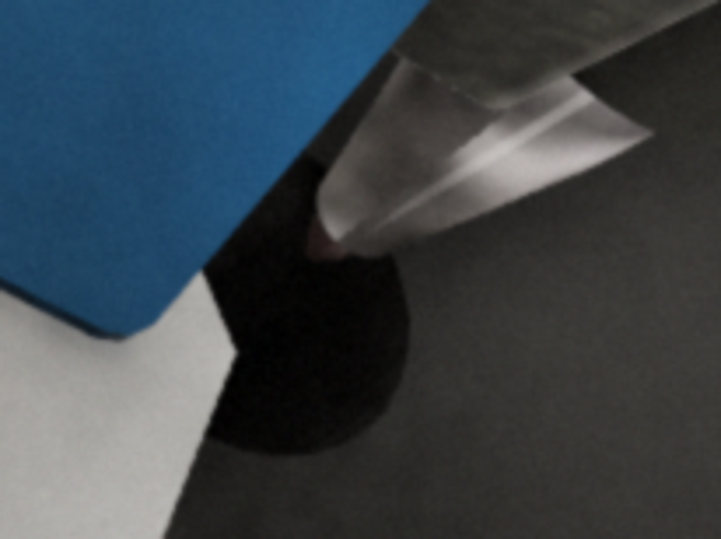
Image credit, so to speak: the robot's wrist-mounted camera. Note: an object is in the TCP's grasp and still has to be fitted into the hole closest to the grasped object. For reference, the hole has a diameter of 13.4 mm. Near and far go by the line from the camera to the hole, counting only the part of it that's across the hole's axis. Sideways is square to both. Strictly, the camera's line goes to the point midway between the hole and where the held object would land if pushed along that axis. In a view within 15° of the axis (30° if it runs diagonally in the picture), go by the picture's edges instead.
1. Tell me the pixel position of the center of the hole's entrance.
x=248, y=282
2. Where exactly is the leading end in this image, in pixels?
x=311, y=253
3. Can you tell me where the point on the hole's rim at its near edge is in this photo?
x=135, y=378
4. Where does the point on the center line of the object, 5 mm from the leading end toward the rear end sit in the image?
x=389, y=188
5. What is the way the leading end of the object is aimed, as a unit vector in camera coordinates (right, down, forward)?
[-0.44, 0.47, 0.77]
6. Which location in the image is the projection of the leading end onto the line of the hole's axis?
x=252, y=279
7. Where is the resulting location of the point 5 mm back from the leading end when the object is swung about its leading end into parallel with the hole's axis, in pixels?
x=384, y=192
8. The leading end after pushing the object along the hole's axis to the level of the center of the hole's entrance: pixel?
x=307, y=257
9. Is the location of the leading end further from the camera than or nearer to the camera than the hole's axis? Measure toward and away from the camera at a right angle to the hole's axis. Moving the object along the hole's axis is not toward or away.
Further
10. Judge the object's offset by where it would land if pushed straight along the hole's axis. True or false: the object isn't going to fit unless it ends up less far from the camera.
True
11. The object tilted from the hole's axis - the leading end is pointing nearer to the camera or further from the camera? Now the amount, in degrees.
3° nearer
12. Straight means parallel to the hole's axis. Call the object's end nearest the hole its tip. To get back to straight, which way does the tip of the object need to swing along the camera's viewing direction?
Away from the camera
